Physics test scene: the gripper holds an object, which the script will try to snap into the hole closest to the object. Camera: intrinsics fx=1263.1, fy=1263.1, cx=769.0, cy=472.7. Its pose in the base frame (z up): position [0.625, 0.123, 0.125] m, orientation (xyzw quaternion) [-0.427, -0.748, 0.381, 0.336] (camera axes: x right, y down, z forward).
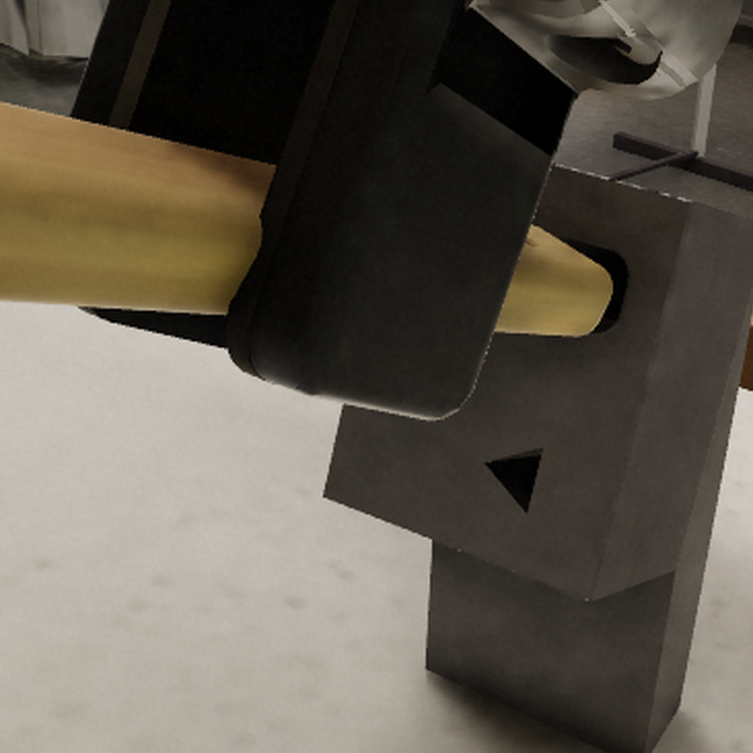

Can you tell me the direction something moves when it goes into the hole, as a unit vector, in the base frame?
[-0.94, 0.00, -0.33]

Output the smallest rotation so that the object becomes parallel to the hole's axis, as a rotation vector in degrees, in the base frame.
[0, 0, 0]

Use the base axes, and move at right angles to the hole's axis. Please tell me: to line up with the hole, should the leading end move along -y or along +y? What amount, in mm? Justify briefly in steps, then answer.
Move down in the image ≈ -0.2 mm, along [0.33, 0.18, -0.93]
Move farther from the camera ≈ 2.5 mm, along [0.06, -0.98, -0.17]
y: -0.2 × 0.18 + 2.5 × -0.98 = -2.5 mm
Answer: 2.5 mm -y

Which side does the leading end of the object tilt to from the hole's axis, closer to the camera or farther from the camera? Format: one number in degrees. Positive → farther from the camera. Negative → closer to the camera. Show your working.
If it were straight, the object would be seen about 28° from end-on
It's seen about 28° from end-on
Its rear end leans 28 - 28 = 0°
Answer: 0

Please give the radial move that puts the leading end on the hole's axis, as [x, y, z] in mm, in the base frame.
[0.1, -2.5, -0.3]

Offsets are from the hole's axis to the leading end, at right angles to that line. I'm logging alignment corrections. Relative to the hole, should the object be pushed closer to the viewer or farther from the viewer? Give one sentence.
It should be pushed farther from the viewer.

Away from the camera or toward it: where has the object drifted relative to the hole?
Toward it

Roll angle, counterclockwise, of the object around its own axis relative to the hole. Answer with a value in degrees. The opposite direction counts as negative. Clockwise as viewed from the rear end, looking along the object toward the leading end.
-14

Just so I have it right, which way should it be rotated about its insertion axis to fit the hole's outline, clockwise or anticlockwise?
Anticlockwise

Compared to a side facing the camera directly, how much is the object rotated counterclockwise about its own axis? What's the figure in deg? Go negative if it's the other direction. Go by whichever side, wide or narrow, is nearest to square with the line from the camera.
-22

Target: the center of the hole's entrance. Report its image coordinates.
x=565, y=280

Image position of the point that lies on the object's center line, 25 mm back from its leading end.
x=424, y=261

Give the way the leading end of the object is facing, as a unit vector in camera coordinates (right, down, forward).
[0.32, -0.07, 0.94]

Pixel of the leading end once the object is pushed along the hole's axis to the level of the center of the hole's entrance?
x=585, y=285
